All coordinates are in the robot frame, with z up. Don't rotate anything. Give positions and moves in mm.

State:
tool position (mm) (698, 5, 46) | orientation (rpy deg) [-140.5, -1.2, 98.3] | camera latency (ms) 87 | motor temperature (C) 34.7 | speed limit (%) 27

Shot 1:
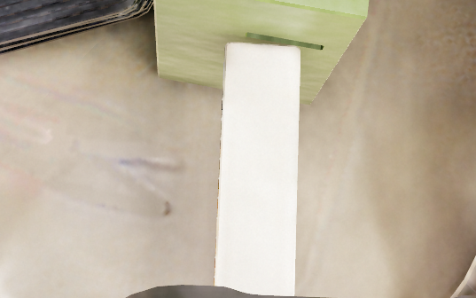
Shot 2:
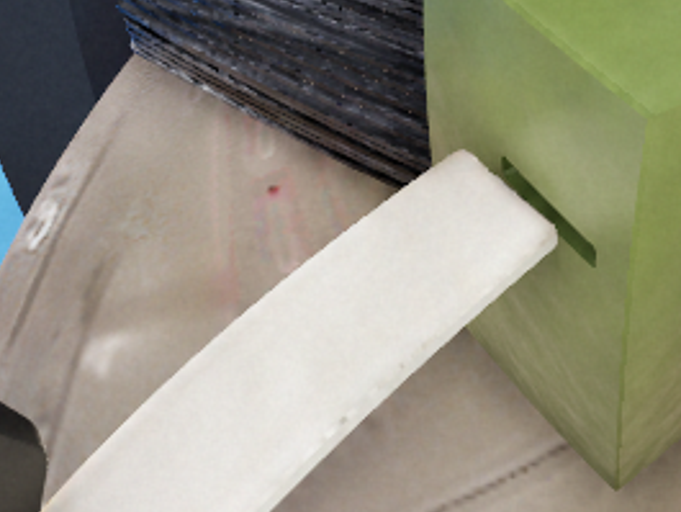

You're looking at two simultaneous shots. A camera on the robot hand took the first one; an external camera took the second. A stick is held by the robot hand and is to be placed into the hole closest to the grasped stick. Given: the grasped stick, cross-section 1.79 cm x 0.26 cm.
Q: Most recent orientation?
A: [-140.5, -1.2, 98.3]

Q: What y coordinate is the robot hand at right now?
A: 5 mm
